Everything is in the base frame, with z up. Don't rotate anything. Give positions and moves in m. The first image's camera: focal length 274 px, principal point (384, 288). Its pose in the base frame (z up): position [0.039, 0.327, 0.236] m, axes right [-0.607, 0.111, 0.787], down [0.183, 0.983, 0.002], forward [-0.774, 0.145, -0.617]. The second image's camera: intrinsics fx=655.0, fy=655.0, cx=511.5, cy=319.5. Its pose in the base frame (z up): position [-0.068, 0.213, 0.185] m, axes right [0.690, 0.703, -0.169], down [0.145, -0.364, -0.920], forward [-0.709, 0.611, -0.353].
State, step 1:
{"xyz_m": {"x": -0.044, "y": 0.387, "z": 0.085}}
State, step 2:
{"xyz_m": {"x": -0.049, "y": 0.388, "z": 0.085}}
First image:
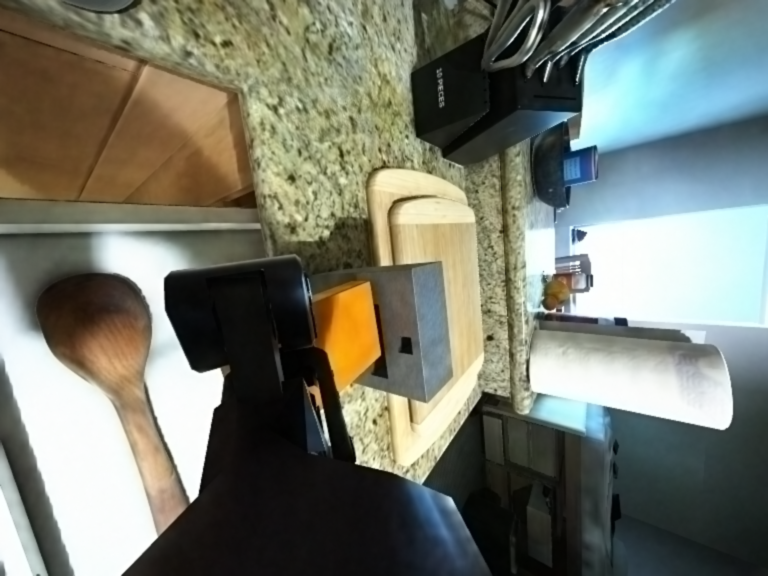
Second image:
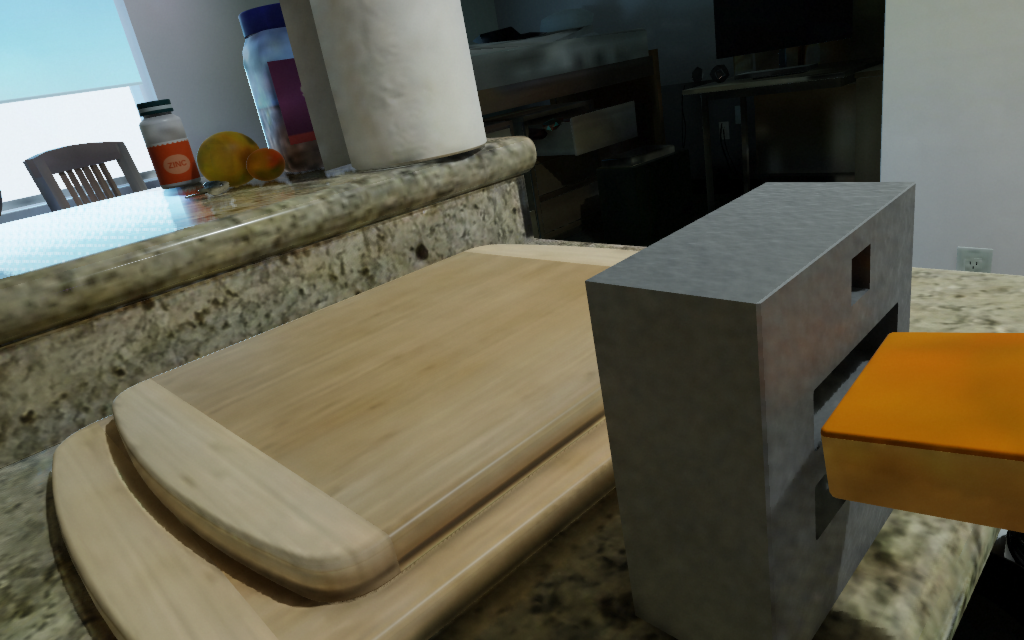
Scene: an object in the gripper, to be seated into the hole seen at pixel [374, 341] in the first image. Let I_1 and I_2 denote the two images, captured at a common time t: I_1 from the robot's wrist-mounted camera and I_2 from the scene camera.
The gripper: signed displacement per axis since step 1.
{"x": -0.005, "y": 0.001, "z": 0.000}

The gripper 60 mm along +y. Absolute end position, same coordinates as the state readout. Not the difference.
{"x": -0.049, "y": 0.448, "z": 0.085}
